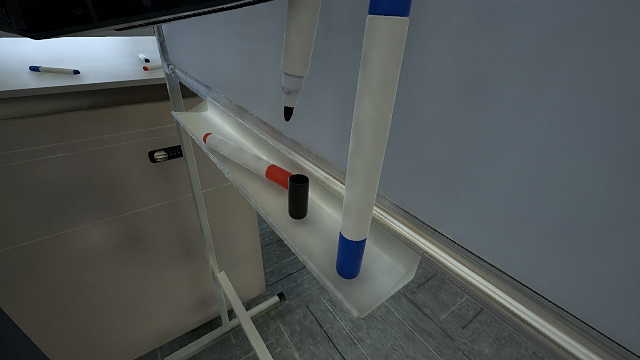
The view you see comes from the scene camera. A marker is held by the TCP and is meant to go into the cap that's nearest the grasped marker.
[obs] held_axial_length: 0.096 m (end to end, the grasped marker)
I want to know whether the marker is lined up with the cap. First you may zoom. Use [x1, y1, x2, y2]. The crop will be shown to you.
[180, 0, 410, 230]
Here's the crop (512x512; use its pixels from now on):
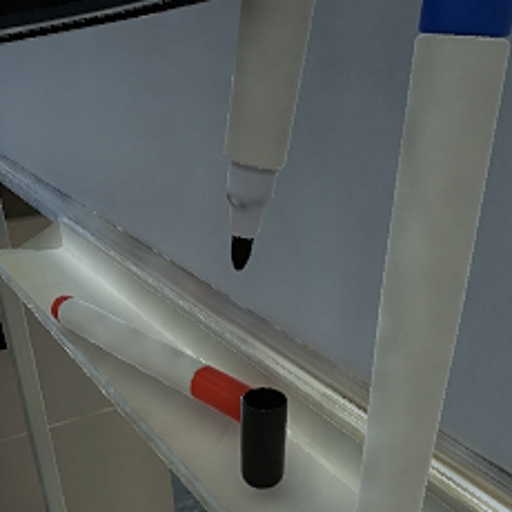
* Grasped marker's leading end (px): (238, 270)
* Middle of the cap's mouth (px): (264, 398)
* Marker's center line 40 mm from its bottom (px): (274, 29)
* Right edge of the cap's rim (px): (284, 398)
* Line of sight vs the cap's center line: 58°
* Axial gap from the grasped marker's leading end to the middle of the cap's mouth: 32 mm
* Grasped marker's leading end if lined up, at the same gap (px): (263, 262)
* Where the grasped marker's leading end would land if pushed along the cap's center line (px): (241, 409)

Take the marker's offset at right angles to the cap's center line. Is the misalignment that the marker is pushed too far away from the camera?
No

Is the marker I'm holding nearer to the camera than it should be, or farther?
It's nearer than it should be.

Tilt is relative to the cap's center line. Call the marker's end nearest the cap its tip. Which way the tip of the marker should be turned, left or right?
It should be turned to the right.
